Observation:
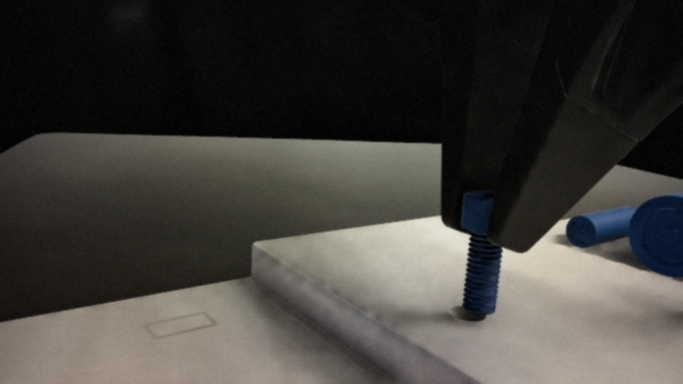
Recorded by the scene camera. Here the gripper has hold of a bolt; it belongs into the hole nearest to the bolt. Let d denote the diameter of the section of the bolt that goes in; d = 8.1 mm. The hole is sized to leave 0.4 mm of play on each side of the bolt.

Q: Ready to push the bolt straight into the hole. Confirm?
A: Not yet. Move the bolt 0.3 cm left and 0.3 cm farther from the camera. Then slide it straight in.
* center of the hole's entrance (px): (467,313)
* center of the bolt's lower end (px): (478,308)
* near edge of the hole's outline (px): (466,320)
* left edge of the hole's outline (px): (449,309)
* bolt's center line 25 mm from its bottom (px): (489,210)
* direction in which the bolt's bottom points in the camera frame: [-0.05, 0.98, 0.19]
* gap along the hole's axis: 0.3 cm
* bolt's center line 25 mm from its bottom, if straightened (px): (491,210)
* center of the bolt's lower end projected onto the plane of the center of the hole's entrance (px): (477,319)
